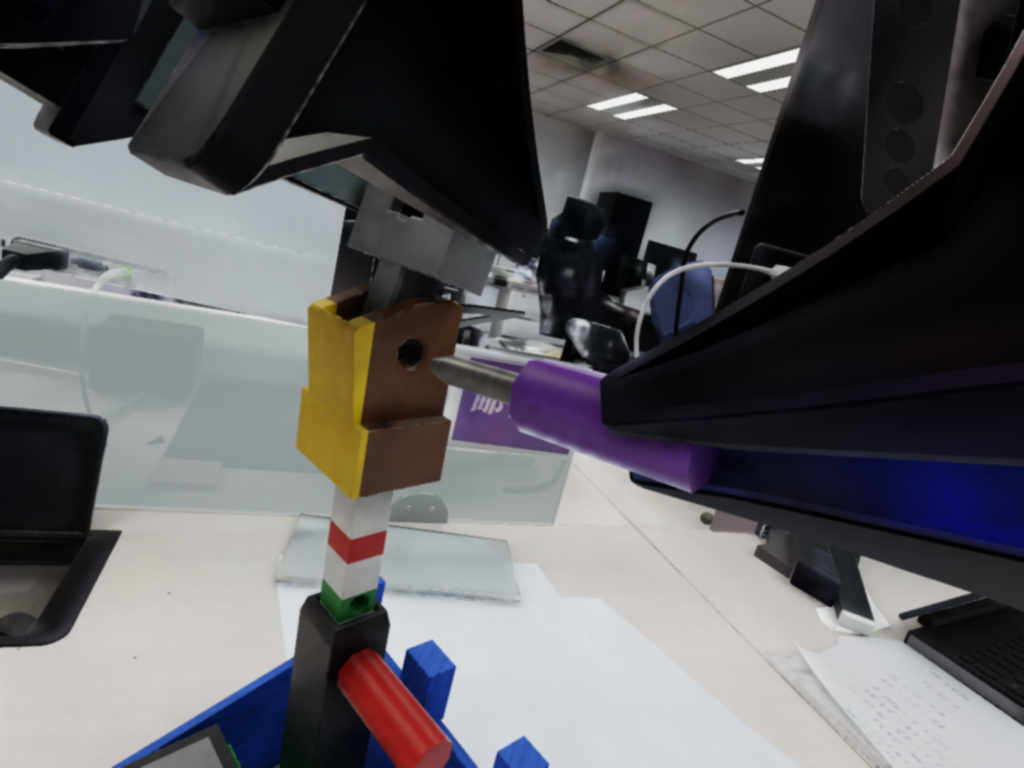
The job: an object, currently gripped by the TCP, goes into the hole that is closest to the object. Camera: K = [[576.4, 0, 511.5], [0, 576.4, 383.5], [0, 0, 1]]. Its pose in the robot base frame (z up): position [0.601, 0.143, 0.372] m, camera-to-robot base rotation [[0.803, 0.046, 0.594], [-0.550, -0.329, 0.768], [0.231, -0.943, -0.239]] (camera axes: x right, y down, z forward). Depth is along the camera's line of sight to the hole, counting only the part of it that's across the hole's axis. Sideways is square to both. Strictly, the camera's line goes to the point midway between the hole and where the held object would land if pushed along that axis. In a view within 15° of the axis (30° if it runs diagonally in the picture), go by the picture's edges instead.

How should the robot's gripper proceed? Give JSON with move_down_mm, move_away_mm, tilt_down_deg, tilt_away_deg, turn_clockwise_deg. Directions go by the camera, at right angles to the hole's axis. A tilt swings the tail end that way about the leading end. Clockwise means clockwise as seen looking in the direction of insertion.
{"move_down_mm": 0.2, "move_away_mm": 0.7, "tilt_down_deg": 8, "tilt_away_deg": -3, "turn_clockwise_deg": 0}
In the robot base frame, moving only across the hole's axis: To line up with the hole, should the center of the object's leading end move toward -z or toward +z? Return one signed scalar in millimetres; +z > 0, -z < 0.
0
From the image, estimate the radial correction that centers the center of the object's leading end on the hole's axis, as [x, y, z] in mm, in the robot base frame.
[0.5, 0.1, -0.4]
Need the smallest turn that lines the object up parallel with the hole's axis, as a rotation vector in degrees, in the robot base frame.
[6, 1, -5]
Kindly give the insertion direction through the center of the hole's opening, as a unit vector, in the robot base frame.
[-0.18, 0.98, 0.00]
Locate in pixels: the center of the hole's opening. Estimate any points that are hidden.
(412, 353)
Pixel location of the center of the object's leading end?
(434, 364)
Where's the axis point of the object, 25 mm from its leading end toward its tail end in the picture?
(514, 389)
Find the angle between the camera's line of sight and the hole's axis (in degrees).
39
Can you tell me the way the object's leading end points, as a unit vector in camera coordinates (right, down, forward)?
[-0.76, -0.23, 0.60]
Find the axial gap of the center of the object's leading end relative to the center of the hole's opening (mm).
10
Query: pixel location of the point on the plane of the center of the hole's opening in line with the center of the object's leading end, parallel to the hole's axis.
(410, 352)
